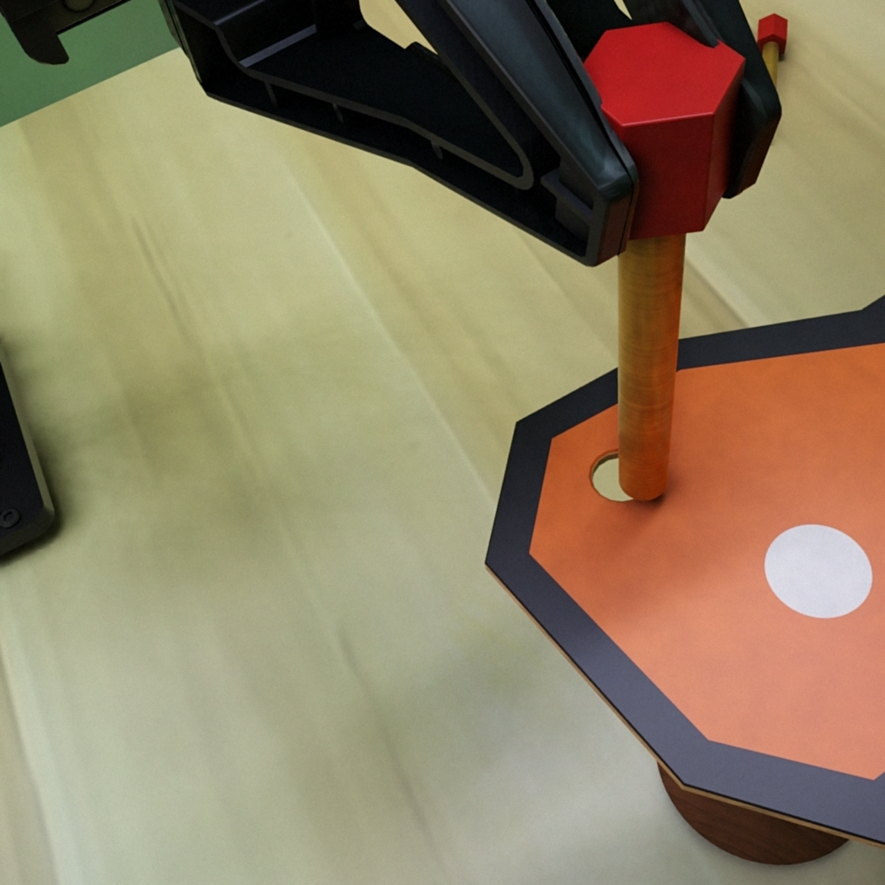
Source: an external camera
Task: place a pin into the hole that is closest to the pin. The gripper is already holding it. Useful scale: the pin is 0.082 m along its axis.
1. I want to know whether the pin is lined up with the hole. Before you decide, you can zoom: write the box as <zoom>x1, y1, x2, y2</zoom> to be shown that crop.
<zoom>530, 370, 750, 590</zoom>
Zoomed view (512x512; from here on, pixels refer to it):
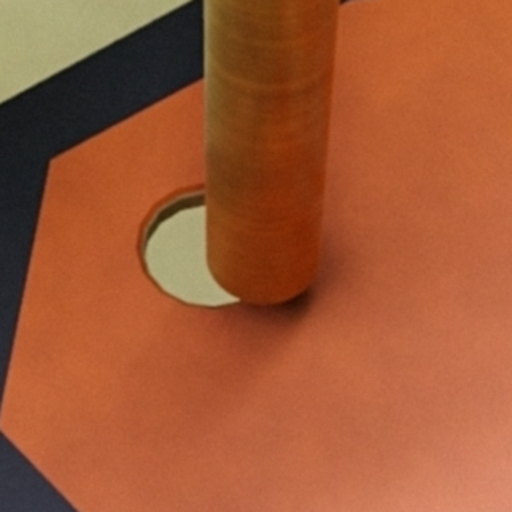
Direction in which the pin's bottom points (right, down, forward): [0.15, 0.53, 0.83]
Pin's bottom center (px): (262, 265)
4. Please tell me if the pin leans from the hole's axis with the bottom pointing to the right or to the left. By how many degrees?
0°
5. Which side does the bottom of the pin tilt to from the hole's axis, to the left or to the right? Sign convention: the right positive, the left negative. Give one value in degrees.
0
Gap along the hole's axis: 2.4 mm
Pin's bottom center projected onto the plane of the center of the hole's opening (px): (261, 281)
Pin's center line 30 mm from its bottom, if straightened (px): (274, 20)
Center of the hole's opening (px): (210, 244)
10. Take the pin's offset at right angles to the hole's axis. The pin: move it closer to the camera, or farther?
Farther
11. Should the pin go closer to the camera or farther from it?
Farther
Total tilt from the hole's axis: 0°
